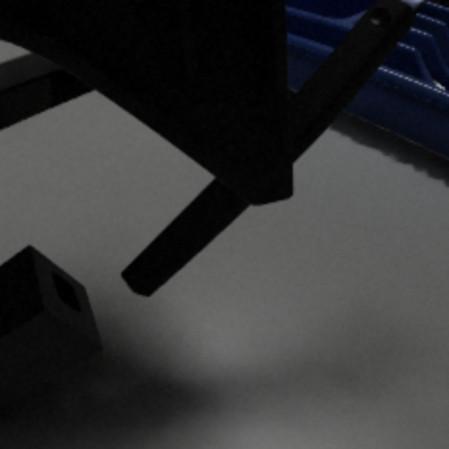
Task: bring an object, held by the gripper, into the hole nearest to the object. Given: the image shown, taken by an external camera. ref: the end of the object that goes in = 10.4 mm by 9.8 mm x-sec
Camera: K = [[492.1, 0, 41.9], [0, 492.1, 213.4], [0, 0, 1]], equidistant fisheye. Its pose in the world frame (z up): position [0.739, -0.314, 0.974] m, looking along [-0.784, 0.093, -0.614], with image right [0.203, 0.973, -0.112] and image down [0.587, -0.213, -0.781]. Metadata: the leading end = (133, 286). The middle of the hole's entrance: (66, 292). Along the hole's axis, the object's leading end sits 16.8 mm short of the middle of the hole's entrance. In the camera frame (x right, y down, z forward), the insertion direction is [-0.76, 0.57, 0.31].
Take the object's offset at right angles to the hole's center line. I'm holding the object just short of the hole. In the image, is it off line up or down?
down
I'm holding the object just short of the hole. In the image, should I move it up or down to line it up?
up
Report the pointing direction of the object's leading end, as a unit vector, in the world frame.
[0.06, -0.77, -0.64]
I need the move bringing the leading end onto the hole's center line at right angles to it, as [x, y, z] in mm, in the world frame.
[-4.8, -4.4, 7.4]
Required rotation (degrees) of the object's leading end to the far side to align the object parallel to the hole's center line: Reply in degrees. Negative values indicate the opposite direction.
0
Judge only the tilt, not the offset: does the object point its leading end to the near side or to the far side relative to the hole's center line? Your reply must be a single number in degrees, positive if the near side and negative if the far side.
0
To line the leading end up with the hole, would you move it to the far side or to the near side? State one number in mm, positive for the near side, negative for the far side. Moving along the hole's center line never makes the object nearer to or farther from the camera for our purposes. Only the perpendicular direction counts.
3.2
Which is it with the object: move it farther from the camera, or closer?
Move it closer to the camera, 3.2 mm.
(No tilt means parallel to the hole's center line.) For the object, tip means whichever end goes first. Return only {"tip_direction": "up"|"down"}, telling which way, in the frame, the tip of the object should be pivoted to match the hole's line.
{"tip_direction": "up"}
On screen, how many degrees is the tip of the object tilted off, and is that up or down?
10°, down
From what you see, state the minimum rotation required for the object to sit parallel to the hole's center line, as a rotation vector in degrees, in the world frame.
[-7, 4, -6]
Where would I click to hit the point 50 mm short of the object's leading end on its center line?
(260, 162)
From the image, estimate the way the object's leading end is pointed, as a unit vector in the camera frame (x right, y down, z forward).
[-0.66, 0.70, 0.27]
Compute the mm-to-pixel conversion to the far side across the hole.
1.2
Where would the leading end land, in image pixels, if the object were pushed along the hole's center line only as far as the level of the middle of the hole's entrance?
(86, 316)
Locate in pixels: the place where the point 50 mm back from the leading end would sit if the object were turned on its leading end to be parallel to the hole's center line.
(280, 185)
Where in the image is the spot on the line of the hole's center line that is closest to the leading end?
(113, 261)
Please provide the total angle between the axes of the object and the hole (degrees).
10 degrees
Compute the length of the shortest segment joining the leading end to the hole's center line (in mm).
9.8 mm
